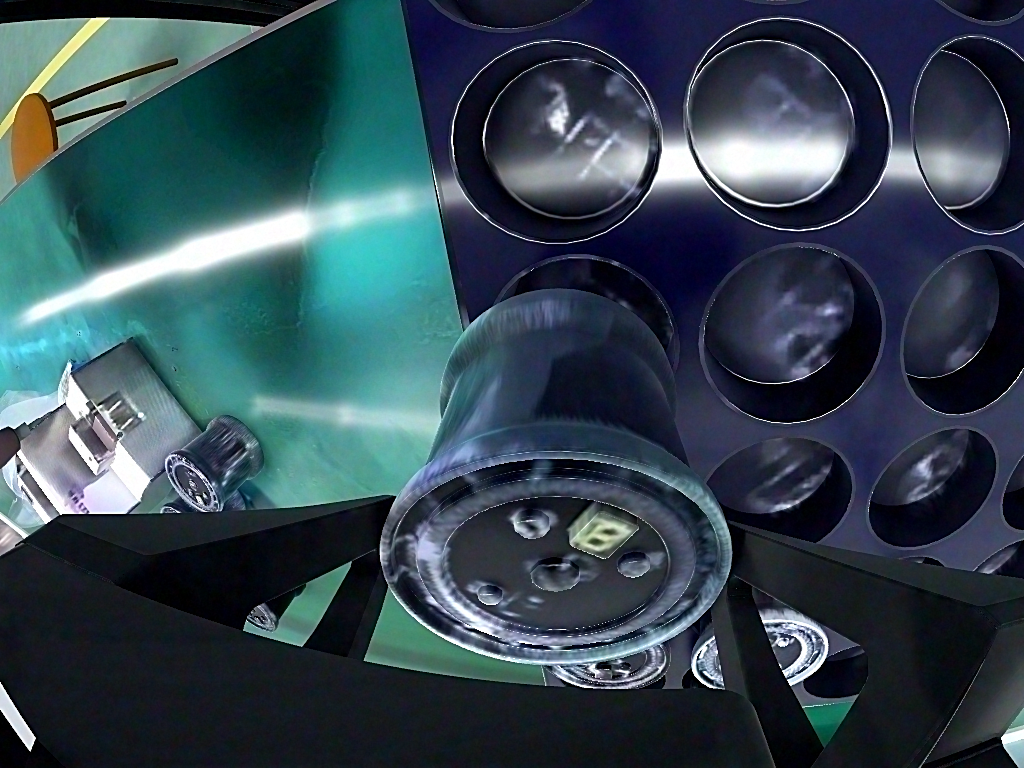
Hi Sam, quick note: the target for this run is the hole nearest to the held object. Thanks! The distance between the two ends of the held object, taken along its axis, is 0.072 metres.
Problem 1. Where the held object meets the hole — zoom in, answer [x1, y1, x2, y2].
[180, 70, 800, 690]
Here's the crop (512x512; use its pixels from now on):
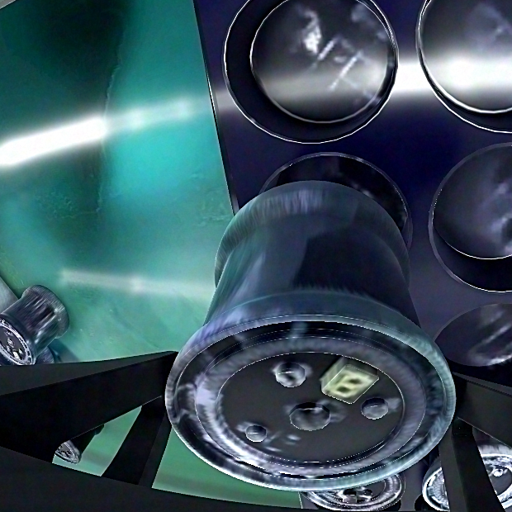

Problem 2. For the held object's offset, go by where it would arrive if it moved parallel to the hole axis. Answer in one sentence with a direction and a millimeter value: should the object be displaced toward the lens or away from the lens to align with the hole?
It should be displaced 3 mm away from the lens.

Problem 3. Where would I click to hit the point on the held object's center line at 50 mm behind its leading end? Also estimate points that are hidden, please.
(311, 363)

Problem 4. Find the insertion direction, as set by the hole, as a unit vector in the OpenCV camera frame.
[0.27, -0.46, 0.85]

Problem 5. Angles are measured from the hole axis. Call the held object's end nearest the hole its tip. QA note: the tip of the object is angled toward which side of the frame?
Left

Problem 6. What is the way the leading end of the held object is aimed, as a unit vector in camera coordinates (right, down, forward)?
[0.08, -0.52, 0.85]

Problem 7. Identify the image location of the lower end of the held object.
(312, 267)

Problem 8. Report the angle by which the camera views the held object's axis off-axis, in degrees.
33 degrees

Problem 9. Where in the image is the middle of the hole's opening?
(330, 229)

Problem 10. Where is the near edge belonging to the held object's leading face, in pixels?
(344, 183)

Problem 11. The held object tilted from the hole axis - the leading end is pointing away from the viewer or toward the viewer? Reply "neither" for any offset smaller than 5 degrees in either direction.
neither

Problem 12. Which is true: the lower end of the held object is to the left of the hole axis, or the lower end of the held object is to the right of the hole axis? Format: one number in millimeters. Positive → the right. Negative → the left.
-1

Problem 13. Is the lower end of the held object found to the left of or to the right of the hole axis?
left

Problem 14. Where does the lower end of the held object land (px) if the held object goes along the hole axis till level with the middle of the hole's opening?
(330, 221)
